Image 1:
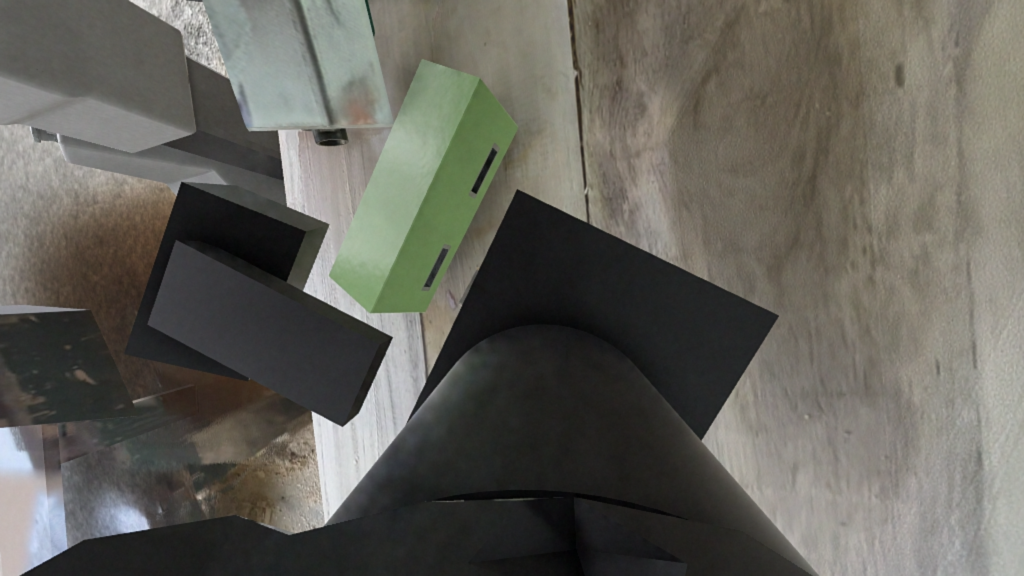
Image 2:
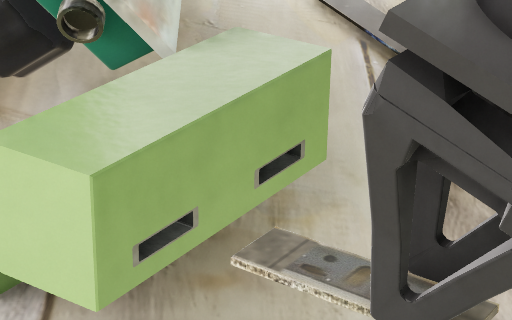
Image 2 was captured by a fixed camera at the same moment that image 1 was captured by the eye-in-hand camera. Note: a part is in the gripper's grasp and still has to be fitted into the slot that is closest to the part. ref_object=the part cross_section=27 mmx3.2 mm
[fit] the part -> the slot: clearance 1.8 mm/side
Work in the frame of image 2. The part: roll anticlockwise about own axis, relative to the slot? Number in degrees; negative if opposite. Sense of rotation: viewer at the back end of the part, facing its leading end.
-1
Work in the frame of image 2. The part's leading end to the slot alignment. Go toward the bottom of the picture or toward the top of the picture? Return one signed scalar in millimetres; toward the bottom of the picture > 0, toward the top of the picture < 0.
6.8
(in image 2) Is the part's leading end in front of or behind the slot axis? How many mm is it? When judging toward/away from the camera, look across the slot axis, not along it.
0.8 mm behind
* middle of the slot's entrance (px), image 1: x=436, y=268
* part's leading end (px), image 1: x=468, y=285
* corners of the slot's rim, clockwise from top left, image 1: x=442, y=248, x=448, y=249, x=430, y=287, x=423, y=286
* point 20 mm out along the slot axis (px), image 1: x=456, y=282
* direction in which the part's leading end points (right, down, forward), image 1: [-0.77, -0.51, 0.38]
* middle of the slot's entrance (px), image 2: x=166, y=235
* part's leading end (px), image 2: x=253, y=244
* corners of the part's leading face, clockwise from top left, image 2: x=230, y=256, x=275, y=225, x=275, y=234, x=230, y=265
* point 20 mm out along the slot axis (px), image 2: x=213, y=252
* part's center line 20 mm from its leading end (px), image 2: x=304, y=263
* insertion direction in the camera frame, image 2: [-0.83, -0.25, 0.50]
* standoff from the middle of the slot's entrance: 33.1 mm
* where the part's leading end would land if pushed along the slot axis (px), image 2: x=174, y=217
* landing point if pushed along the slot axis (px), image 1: x=434, y=261
